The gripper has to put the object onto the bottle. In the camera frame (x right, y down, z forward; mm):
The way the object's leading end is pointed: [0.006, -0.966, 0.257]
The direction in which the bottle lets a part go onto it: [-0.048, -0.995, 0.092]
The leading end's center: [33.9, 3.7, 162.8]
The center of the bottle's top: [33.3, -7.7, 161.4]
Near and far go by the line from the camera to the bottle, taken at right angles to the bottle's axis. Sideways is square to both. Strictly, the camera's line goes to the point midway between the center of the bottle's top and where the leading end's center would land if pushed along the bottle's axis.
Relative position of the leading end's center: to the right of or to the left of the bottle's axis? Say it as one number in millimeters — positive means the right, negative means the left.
-0.4
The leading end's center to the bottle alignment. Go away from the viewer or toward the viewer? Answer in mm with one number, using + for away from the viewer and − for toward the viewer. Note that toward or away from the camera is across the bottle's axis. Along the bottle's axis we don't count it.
-2.4
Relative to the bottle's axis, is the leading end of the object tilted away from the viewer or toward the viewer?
away
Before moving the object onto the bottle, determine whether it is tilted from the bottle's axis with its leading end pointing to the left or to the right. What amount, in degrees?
1° right
